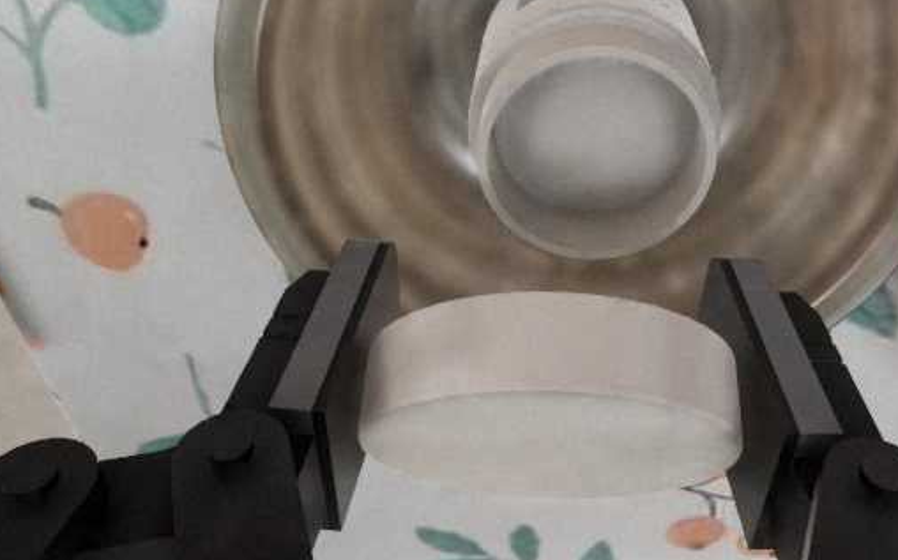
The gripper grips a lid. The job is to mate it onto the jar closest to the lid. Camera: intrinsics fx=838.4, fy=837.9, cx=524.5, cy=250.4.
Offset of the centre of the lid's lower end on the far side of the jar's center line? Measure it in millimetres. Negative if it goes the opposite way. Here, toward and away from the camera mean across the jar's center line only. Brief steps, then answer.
Leading end at [550, 370], jar at [595, 161]
Gap along the axis ≈ 44.4 mm
Pushed straight on, it lands at [552, 206]
Its miss has a component of 43.2 px to the far side
Scale that way ≈ 4.78 px/mm
Offset = 43.2 / 4.78 = 9.0 mm
Final answer: +9.0
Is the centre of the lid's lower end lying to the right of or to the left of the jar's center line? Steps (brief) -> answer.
Leading end at [550, 370], jar at [595, 161]
Gap along the axis ≈ 44.4 mm
Pushed straight on, it lands at [552, 206]
Its miss has a component of 44.7 px left
Scale that way ≈ 5.52 px/mm
Offset = 44.7 / 5.52 = 8.1 mm
Final answer: Left
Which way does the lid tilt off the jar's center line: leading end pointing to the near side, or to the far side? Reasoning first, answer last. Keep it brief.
Leading end at [550, 370]
10 mm back along its center line: [548, 440]
If it were straight, that would be at [549, 422]
The difference has a component of 23.2 px to the far side
At about 5.25 px/mm, that's 23.2 / 5.25 = 4.4 mm
Its back end leans asin(4.4 / 10) = 26° that way, so its leading end points to the near side
Final answer: Near side
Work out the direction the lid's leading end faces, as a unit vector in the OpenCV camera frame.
[0.04, -0.87, 0.49]
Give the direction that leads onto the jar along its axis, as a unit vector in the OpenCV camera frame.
[0.03, -0.57, 0.82]
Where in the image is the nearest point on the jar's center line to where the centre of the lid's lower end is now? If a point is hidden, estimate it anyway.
[607, 319]
